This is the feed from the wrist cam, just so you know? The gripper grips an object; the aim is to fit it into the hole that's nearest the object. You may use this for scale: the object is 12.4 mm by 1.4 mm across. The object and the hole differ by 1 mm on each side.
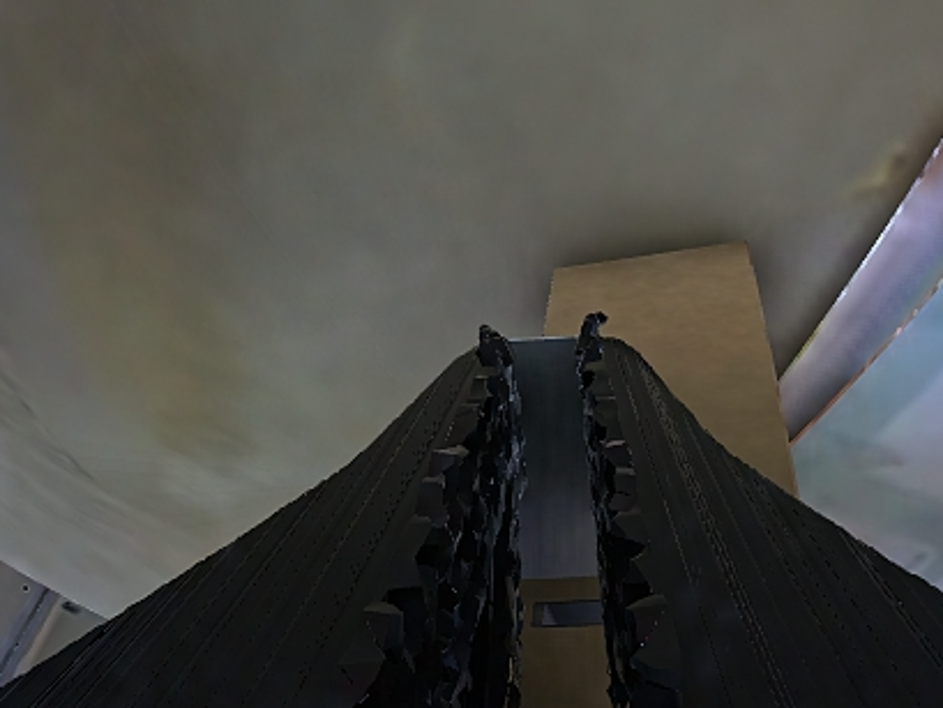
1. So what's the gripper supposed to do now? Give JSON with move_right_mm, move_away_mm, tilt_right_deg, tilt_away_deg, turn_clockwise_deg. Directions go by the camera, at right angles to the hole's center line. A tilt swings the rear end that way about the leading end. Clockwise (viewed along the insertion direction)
{"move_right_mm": 1.5, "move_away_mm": -0.5, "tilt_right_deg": -15, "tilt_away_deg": -26, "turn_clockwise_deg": 9}

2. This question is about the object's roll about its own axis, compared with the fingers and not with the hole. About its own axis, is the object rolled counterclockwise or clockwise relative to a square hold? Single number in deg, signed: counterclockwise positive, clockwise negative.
+1
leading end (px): x=567, y=576
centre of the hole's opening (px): x=595, y=612
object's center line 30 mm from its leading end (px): x=549, y=347
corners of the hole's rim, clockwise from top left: x=544, y=604, x=649, y=598, x=649, y=619, x=542, y=625

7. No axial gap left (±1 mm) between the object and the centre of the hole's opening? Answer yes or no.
no
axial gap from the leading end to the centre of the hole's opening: 10 mm
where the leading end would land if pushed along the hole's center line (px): x=584, y=613
